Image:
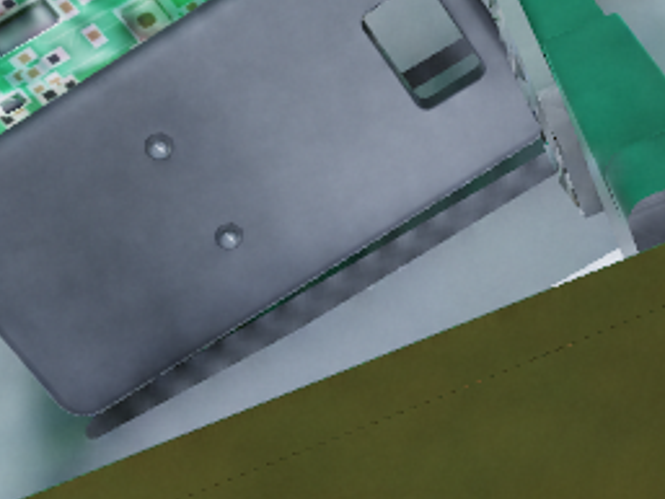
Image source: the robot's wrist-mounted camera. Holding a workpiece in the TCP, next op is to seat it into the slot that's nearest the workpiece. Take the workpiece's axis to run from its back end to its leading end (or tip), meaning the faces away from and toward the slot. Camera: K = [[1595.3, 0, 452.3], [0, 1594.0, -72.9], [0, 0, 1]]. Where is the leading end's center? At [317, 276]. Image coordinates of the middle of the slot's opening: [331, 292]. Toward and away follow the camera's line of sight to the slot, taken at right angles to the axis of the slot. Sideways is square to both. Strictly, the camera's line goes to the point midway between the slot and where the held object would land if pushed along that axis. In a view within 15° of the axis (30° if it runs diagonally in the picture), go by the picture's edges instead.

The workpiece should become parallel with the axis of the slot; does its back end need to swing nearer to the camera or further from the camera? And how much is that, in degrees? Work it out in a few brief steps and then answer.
Leading end at [317, 276]
30 mm back along its center line: [167, 80]
If it were straight, that would be at [170, 109]
The difference has a component of 31.2 px further from the camera
At about 4.54 px/mm, that's 31.2 / 4.54 = 6.9 mm
Its back end leans asin(6.9 / 30) = 13° that way, so its leading end points nearer to the camera
=> 13° nearer
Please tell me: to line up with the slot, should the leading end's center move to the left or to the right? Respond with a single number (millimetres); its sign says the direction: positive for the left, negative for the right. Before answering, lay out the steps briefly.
Leading end at [317, 276], slot at [331, 292]
Gap along the axis ≈ 2.7 mm
Pushed straight in, it lands at [329, 290]
Its miss has a component of 0.3 px to the left
Scale that way ≈ 8.7 px/mm
Offset = 0.3 / 8.7 = 0.0 mm
=> 0.0
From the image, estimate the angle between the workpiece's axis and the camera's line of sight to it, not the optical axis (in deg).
65
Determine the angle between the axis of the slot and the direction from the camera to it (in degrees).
51
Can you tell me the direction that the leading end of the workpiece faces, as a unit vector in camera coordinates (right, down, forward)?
[0.53, 0.79, 0.30]
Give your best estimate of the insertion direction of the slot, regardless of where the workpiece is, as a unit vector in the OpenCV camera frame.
[0.48, 0.71, 0.52]
